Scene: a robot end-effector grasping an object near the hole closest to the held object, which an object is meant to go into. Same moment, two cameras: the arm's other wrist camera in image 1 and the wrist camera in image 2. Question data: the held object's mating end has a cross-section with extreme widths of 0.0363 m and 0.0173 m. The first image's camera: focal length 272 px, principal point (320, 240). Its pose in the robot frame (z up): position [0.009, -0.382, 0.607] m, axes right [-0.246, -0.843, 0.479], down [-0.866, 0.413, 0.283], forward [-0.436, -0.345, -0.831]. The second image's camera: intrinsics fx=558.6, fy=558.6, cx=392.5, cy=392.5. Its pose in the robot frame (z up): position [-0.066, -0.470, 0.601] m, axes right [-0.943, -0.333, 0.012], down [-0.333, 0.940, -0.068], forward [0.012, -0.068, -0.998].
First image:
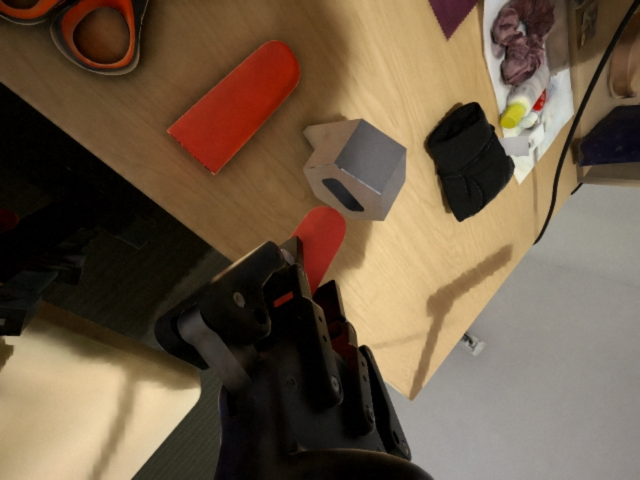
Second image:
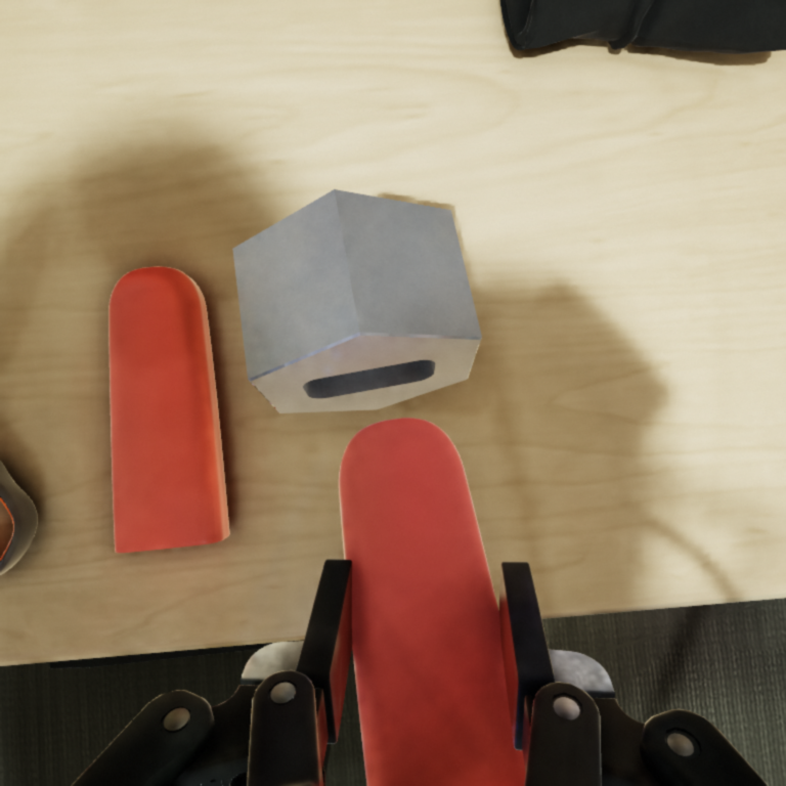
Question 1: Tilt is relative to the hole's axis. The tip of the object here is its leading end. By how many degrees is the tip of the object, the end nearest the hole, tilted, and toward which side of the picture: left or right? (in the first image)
2° to the right
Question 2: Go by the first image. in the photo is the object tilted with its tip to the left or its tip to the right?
right
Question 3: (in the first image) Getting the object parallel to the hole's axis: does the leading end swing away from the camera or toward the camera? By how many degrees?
0 deg
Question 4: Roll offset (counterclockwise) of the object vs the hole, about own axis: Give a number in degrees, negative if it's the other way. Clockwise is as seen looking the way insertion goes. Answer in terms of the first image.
-8
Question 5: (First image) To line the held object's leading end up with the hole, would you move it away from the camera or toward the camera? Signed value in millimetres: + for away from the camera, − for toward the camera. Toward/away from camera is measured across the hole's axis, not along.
-4.9
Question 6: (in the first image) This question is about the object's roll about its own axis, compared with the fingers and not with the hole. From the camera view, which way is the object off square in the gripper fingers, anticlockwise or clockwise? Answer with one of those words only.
clockwise
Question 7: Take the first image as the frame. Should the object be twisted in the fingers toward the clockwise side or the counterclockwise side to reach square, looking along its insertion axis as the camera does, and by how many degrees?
the counterclockwise side, 11 degrees
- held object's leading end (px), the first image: (335, 212)
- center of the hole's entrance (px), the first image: (343, 195)
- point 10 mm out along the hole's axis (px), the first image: (337, 206)
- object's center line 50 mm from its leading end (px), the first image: (300, 268)
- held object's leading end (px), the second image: (391, 422)
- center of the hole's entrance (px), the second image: (370, 380)
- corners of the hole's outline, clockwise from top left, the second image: (299, 382), (436, 357), (433, 378), (311, 400)
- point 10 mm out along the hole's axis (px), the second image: (376, 412)
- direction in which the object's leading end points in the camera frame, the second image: [-0.16, -0.95, 0.25]
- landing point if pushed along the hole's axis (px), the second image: (383, 381)
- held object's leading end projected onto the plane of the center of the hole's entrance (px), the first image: (343, 199)
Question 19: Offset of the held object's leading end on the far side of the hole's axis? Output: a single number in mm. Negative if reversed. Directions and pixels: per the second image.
3.3
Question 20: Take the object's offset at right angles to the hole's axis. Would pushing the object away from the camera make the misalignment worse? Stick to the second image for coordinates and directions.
Yes
